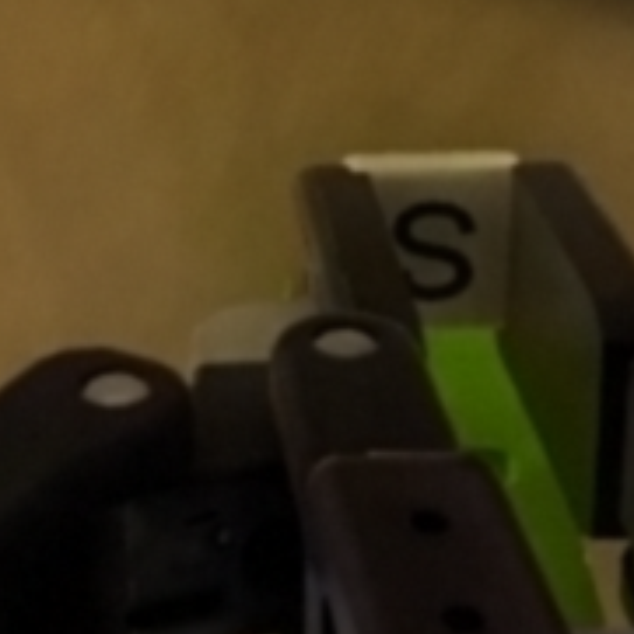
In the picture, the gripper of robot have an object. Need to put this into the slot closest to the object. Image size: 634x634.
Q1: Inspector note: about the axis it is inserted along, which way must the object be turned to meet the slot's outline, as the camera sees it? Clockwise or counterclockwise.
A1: clockwise
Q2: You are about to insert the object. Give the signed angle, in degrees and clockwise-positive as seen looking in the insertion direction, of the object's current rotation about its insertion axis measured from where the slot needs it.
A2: -6°
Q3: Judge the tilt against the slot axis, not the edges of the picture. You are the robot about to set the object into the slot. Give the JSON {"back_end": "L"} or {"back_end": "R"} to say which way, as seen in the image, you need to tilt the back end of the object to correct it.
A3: {"back_end": "R"}
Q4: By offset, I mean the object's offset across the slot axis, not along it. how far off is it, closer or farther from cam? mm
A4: closer, 6.3 mm
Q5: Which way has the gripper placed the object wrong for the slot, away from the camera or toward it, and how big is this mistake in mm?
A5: Toward the camera, 6.3 mm.
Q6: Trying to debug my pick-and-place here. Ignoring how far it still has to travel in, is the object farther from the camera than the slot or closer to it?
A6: Closer
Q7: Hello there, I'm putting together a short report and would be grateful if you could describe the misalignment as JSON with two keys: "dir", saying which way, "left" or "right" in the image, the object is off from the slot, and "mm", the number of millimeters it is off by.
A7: {"dir": "left", "mm": 2.0}
